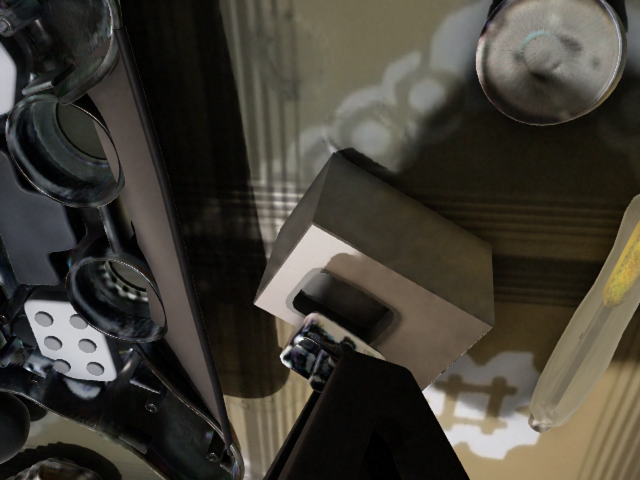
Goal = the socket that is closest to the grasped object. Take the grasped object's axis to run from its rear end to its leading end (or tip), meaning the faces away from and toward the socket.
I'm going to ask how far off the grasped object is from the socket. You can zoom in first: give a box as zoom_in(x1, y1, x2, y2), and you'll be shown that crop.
zoom_in(250, 180, 510, 440)
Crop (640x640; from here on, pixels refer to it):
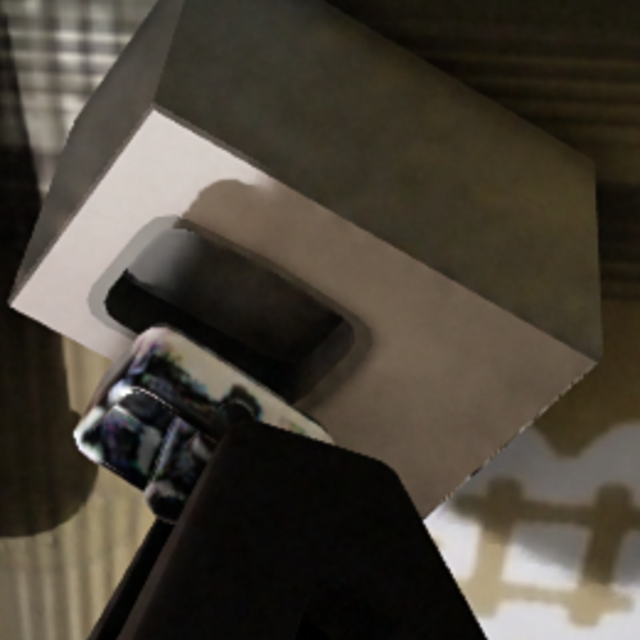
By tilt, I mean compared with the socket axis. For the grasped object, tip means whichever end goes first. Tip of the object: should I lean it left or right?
Left.
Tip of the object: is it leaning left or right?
Right.
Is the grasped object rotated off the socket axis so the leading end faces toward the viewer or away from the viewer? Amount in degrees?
0°
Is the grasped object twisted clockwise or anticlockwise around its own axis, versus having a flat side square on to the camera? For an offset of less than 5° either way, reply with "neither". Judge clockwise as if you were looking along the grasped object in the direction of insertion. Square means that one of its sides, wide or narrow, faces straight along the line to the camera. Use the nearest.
clockwise
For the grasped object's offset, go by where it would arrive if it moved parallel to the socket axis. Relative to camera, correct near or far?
Far
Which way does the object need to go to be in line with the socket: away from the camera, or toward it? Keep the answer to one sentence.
It needs to go away from the camera.
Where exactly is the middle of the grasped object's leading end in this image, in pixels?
[218, 410]
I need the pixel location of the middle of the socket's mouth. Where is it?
[231, 318]
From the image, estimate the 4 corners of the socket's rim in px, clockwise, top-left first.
[168, 213], [372, 327], [288, 415], [93, 310]
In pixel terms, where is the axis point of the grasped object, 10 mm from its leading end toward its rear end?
[186, 497]
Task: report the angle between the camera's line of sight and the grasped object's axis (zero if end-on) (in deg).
46°
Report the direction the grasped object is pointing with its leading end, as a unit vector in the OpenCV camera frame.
[0.28, -0.56, 0.78]
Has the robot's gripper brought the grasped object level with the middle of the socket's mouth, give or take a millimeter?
no
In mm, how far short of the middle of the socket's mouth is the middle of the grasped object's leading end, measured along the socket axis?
18.5 mm
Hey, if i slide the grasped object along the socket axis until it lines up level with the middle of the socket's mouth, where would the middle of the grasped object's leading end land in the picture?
[248, 265]
